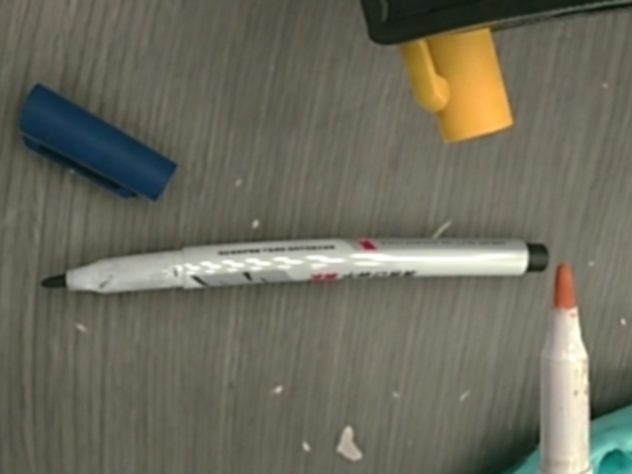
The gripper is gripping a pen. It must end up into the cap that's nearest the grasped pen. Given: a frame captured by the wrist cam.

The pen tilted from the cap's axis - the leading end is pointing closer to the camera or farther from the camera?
Farther
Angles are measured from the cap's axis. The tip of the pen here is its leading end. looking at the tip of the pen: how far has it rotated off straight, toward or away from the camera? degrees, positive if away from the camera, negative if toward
+7.6°
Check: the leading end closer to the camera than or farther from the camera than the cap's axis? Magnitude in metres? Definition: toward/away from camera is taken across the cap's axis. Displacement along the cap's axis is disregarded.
Unclear from this view: probably between 0.002 m closer and 0.011 m farther. I'd look again from closer, or from another side.
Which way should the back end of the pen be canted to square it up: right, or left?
It should be canted right.
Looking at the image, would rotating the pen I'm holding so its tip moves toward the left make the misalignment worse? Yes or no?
No
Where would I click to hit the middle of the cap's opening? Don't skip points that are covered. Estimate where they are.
(478, 132)
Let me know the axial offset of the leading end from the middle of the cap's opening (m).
0.025 m
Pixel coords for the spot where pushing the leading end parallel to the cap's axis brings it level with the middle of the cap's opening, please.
(526, 119)
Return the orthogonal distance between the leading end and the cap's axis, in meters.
0.008 m
